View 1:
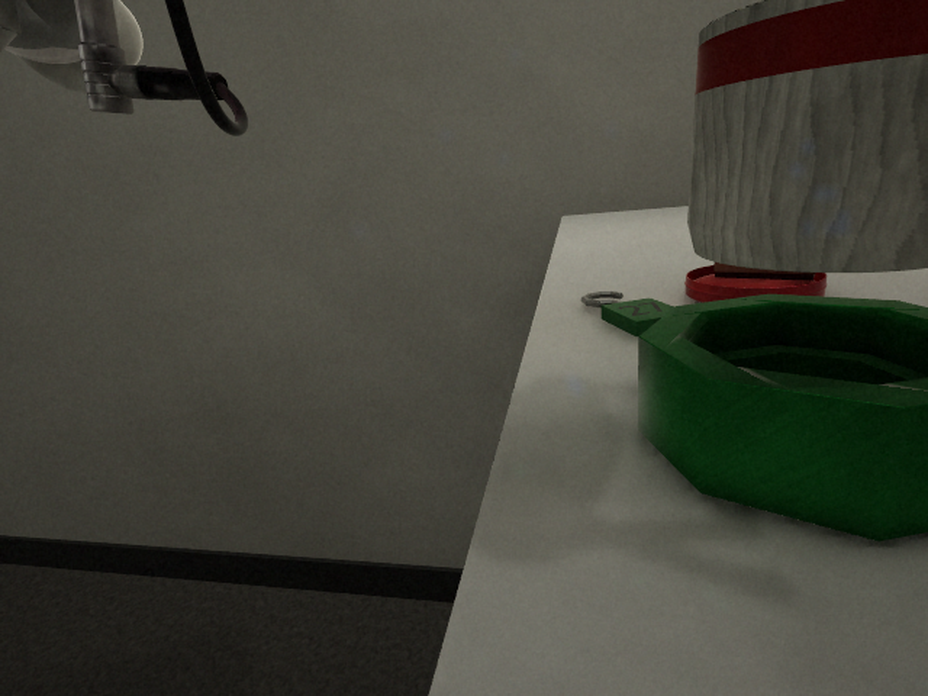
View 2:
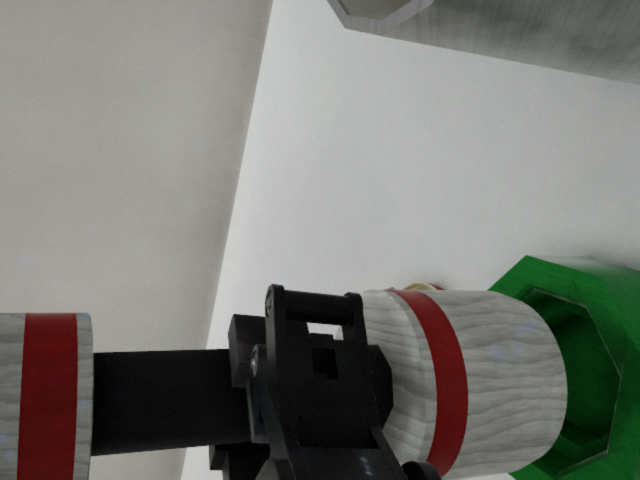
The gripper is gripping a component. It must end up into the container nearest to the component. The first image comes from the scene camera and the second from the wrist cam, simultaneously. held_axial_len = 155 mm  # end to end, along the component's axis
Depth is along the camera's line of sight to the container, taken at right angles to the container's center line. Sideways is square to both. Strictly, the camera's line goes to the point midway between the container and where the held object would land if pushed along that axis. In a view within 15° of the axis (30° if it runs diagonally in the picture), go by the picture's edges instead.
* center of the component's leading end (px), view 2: [506, 378]
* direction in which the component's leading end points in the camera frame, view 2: [0.91, 0.04, 0.41]
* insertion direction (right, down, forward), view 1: [0.10, 0.94, 0.32]
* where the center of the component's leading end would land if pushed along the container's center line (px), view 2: [559, 373]
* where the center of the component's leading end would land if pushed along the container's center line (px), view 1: [803, 343]
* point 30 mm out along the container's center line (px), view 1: [834, 206]
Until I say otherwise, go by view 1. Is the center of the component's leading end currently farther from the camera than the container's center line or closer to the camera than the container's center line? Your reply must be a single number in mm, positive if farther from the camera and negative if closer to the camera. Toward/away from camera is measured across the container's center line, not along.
-8.1
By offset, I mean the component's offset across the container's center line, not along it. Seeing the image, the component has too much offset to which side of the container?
The left
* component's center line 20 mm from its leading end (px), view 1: [828, 154]
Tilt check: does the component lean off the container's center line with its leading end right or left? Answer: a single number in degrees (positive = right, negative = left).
-1
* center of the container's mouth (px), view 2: [541, 378]
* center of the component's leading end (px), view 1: [814, 250]
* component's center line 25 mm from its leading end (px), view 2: [436, 382]
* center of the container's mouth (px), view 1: [817, 333]
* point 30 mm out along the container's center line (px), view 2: [466, 384]
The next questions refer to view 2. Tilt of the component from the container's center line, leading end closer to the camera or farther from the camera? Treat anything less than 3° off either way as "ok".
ok
